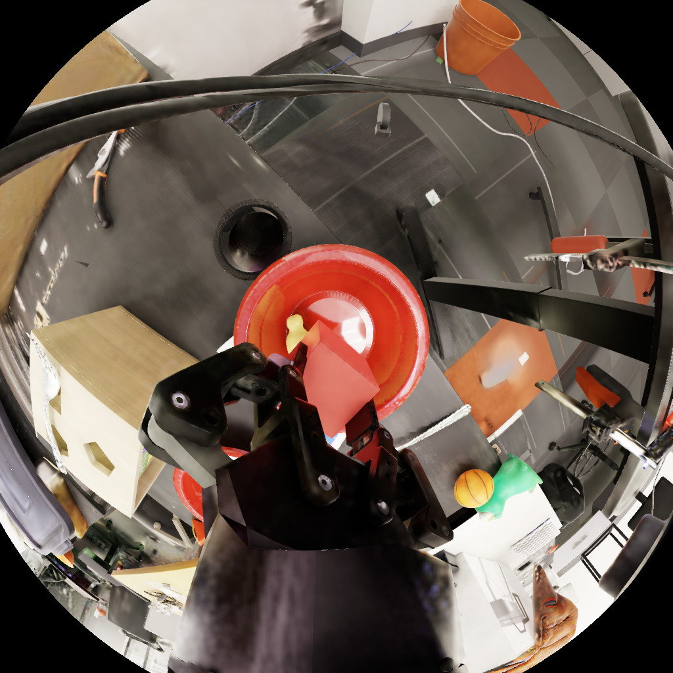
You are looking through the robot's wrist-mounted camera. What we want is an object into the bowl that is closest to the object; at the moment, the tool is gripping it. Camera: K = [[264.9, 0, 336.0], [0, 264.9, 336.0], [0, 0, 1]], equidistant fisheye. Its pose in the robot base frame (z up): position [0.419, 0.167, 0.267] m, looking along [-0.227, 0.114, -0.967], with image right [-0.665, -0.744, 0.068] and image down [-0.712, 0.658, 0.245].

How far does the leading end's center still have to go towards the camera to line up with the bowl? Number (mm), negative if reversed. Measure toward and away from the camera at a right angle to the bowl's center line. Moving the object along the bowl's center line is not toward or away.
+0.3
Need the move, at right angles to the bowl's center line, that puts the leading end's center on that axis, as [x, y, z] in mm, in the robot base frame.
[-4.7, -7.1, 0.0]
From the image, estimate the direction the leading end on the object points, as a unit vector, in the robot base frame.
[0.06, -0.05, -1.00]
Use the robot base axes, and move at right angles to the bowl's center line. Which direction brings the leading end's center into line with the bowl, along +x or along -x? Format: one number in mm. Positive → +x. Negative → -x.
-4.7
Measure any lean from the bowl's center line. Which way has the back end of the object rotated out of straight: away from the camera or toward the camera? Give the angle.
Away from the camera, 4°
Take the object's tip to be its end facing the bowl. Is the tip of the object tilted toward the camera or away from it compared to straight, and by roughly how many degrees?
Toward the camera, 4°
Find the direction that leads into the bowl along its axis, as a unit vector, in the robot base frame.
[0.00, 0.00, -1.00]
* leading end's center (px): (323, 362)
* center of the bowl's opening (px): (332, 350)
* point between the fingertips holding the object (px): (328, 376)
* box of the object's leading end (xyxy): [278, 319, 368, 400]
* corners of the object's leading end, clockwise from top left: (319, 319), (368, 360), (327, 400), (278, 364)
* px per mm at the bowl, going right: 1.2
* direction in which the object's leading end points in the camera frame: [-0.07, -0.32, 0.95]
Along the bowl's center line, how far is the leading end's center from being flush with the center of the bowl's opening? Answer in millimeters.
Can't tell exactly from this far: roughly 13 to 36 mm. A closer look would help.
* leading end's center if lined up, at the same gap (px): (334, 361)
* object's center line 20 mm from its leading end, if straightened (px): (324, 372)
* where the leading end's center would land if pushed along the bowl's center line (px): (322, 352)
